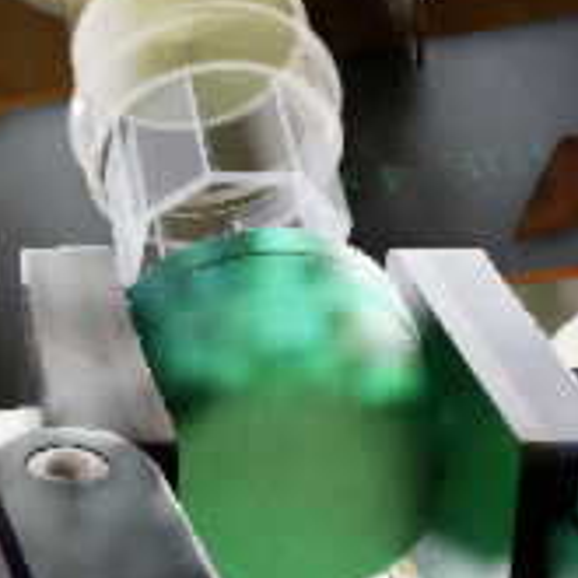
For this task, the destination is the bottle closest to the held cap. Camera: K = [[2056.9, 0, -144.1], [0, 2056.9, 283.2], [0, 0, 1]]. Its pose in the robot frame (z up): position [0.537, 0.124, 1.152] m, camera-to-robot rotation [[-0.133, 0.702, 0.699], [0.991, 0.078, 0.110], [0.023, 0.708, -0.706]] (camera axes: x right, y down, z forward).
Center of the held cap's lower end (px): [252, 349]
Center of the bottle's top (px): [235, 252]
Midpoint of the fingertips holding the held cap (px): [241, 355]
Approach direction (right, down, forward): [-0.02, -0.71, 0.71]
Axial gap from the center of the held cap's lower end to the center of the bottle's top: 16.4 mm
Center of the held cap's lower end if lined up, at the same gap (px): [265, 389]
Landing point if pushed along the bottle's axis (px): [222, 212]
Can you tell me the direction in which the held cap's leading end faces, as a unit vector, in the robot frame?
[0.13, 0.04, -0.99]
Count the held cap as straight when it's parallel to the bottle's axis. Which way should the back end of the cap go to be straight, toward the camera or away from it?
Away from the camera, by 8°.
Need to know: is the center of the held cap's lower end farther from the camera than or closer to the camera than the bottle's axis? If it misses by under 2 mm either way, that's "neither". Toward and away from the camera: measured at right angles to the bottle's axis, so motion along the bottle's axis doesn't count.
Closer
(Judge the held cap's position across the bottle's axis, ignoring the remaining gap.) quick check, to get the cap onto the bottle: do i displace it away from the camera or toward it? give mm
away from the camera, 5.3 mm
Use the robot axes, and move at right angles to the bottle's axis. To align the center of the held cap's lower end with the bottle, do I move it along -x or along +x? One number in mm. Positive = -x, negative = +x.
-4.7
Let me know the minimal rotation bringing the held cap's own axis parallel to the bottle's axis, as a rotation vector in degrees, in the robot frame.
[-2, 7, 0]
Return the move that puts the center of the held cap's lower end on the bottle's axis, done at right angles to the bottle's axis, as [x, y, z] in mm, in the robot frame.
[4.7, 2.4, 0.0]
